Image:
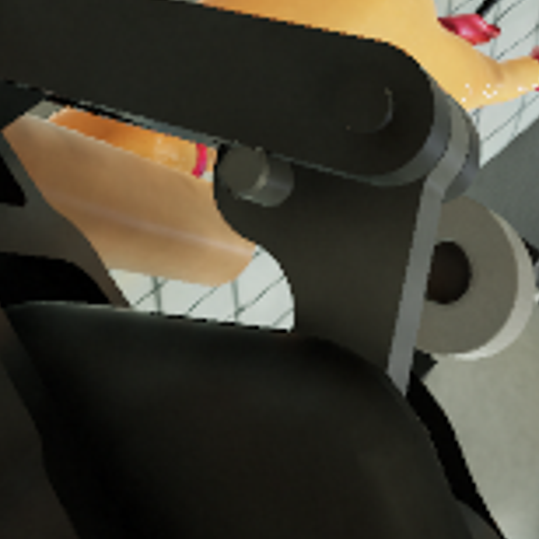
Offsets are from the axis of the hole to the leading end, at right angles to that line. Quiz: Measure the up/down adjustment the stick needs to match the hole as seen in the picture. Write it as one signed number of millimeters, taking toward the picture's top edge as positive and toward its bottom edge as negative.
+11.7 mm
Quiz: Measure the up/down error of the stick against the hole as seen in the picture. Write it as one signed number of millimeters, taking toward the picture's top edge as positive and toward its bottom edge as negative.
-11.7 mm
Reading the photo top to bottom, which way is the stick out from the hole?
Toward the bottom
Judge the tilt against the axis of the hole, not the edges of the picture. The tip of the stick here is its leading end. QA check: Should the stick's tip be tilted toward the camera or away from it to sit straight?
The tip should be tilted 3° toward the camera.
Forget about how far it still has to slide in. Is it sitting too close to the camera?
Yes
